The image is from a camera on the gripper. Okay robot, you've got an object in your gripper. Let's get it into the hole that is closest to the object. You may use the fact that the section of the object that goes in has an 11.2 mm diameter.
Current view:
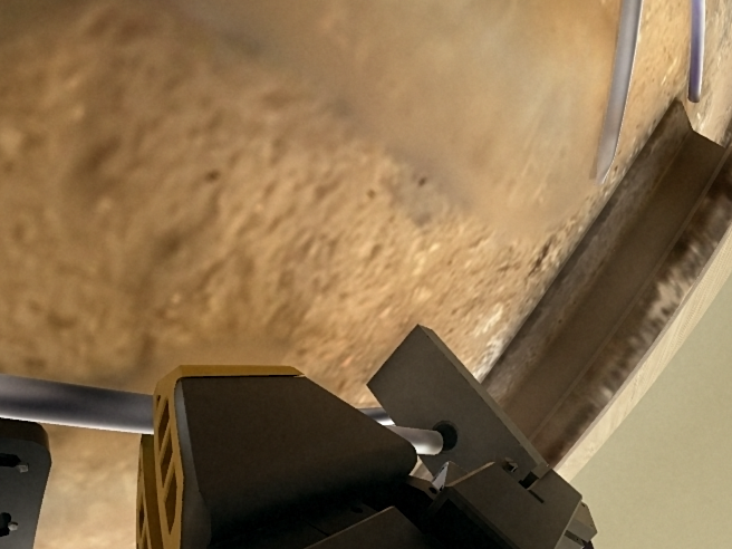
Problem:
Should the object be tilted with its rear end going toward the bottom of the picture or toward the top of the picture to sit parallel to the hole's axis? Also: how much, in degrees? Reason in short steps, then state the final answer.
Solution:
Leading end at (433, 442)
50 mm back along its center line: (351, 435)
If it were straight, that would be at (367, 446)
The difference has a component of 12.2 px toward the top of the picture
At about 2.64 px/mm, that's 12.2 / 2.64 = 4.6 mm
Its rear end leans asin(4.6 / 50) = 5° that way, so its leading end points toward the bottom of the picture
So: down, 5°
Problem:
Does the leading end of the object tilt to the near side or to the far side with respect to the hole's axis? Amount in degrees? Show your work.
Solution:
If it were straight, the object would be seen about 30° from end-on
It's seen about 39° from end-on
Its rear end leans 39 - 30 = 9° to the far side, so its leading end points to the near side
So: near side, 9°
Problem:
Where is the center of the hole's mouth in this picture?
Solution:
(445, 437)
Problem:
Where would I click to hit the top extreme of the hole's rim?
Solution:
(444, 423)
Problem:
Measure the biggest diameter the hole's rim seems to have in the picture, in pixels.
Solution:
28 px
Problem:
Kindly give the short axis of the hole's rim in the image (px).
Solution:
24 px
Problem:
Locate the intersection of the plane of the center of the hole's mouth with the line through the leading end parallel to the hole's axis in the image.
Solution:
(444, 442)
